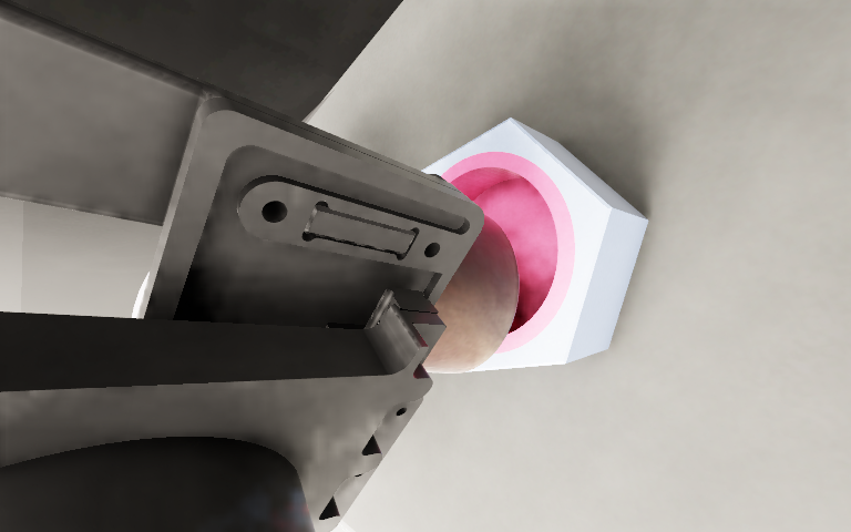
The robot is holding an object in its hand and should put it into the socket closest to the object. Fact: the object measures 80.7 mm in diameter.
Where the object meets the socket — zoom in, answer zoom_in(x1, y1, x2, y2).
zoom_in(300, 70, 670, 440)
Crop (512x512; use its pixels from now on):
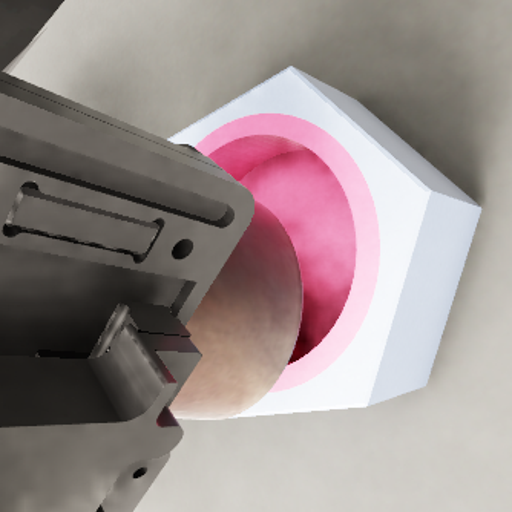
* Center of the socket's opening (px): (245, 253)
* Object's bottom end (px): (212, 304)
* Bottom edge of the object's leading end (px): (199, 417)
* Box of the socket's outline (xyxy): [163, 134, 356, 371]
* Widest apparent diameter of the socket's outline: 237 px
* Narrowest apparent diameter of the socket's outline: 192 px
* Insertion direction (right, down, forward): [0.70, 0.02, 0.71]
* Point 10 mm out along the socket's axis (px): (228, 251)
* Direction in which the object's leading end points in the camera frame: [0.76, 0.16, 0.63]
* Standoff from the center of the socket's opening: 9.1 mm
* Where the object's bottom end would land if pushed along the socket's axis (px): (228, 304)
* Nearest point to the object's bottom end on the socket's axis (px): (229, 252)

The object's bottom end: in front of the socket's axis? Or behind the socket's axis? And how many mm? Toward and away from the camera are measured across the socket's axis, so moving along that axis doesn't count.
Behind, 7.7 mm

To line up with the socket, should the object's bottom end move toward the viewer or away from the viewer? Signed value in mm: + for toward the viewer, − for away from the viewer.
7.7

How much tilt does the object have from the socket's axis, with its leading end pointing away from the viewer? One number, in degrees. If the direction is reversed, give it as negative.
-5.5

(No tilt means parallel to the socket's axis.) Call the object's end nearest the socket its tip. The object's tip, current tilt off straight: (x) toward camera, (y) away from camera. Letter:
x

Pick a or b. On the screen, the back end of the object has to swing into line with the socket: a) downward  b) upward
a

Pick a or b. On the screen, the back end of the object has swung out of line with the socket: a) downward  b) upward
b
